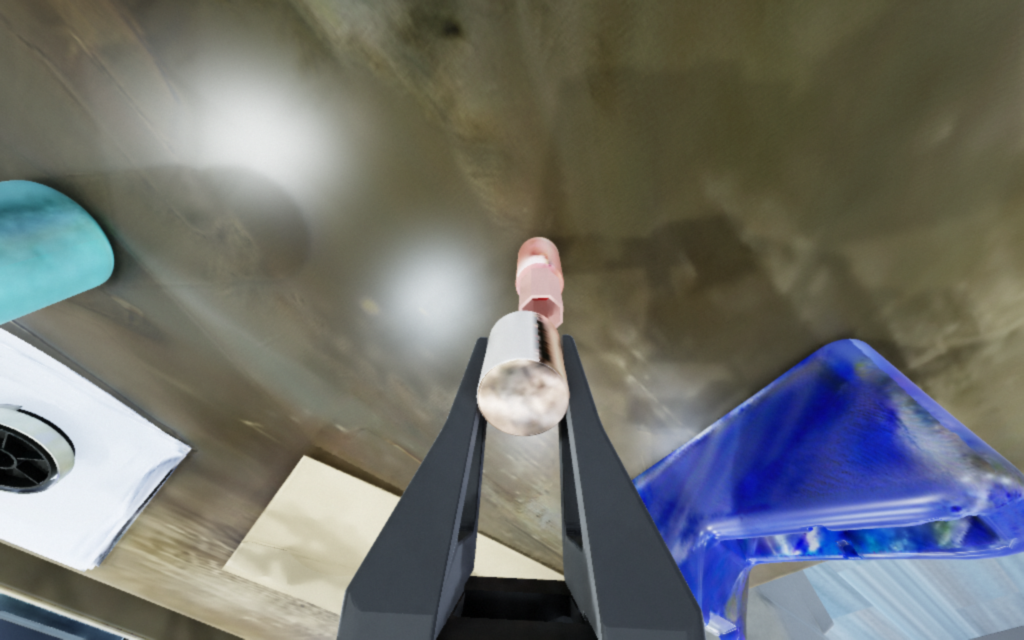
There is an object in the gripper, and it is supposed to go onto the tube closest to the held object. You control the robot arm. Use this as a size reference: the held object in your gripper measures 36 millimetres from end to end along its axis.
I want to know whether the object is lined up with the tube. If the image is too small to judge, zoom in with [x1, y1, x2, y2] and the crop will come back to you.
[400, 200, 640, 440]
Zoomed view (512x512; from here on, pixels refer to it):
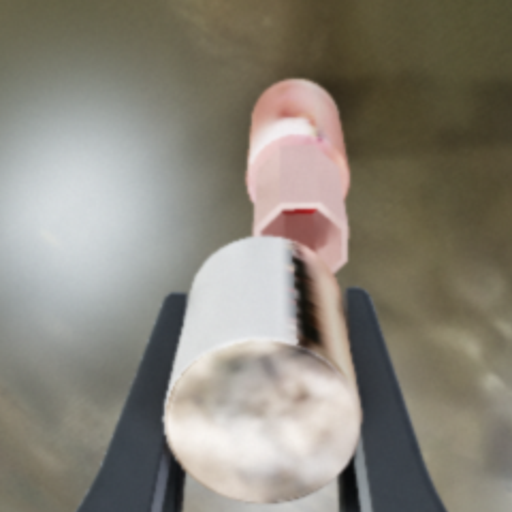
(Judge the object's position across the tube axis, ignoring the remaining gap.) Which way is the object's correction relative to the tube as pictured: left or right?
Right
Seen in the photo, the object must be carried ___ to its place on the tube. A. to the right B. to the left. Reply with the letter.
A
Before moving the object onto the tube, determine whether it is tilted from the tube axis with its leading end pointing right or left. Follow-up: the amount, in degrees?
left, 0.6°
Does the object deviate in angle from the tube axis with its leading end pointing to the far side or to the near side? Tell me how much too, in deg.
far side, 6.2°
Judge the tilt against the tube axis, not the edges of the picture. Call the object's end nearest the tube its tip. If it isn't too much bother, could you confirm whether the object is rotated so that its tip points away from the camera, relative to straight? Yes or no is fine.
Yes
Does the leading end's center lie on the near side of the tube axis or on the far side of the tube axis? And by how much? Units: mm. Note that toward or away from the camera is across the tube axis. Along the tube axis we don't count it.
near side, 4.6 mm
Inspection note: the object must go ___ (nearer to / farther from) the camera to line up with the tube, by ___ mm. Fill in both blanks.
Farther from, 4.6 mm
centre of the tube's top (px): [300, 245]
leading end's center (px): [265, 305]
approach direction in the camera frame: [0.05, -0.48, 0.87]
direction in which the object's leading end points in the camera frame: [0.04, -0.39, 0.92]
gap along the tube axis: 30.2 mm
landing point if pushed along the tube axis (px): [268, 225]
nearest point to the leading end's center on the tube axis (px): [303, 327]
